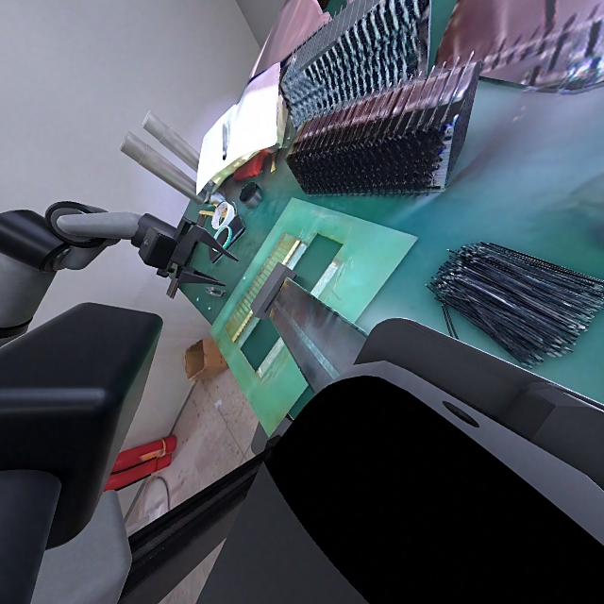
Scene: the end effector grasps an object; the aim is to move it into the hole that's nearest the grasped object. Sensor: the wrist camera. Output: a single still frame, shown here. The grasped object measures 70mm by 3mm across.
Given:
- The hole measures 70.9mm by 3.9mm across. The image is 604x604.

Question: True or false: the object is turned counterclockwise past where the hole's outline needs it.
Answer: True
